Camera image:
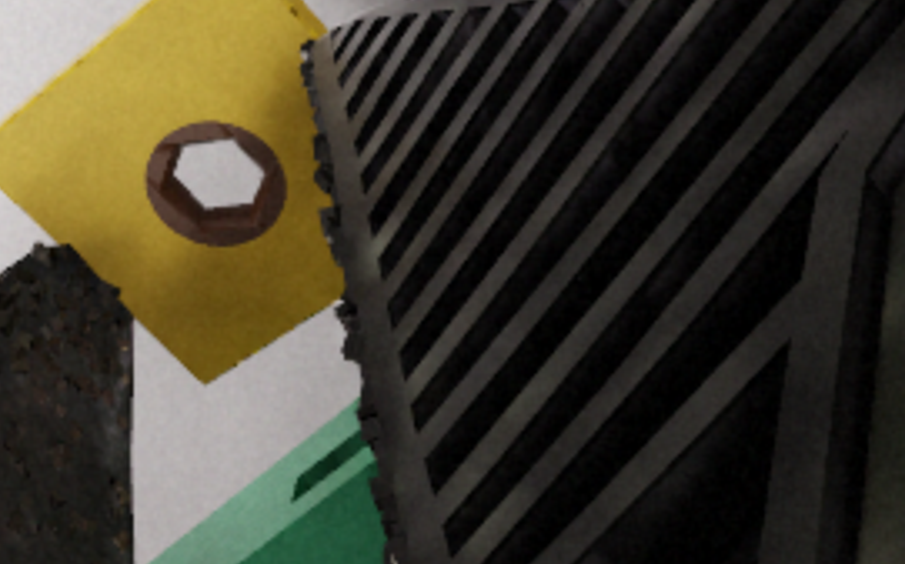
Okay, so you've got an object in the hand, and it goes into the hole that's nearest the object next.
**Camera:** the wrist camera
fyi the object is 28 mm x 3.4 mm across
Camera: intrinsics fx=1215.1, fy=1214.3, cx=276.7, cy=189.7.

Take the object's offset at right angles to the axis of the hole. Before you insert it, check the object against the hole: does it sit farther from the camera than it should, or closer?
Farther

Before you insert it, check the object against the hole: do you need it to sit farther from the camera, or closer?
Closer

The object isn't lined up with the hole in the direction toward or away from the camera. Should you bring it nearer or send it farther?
Nearer

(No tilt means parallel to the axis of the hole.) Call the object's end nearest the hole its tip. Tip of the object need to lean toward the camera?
Yes

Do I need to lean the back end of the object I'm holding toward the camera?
No.

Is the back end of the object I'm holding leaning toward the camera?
Yes.

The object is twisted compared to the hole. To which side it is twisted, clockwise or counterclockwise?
Clockwise

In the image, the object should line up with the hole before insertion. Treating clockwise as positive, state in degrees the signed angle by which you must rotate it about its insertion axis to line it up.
-6°

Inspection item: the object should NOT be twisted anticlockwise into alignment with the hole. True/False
False
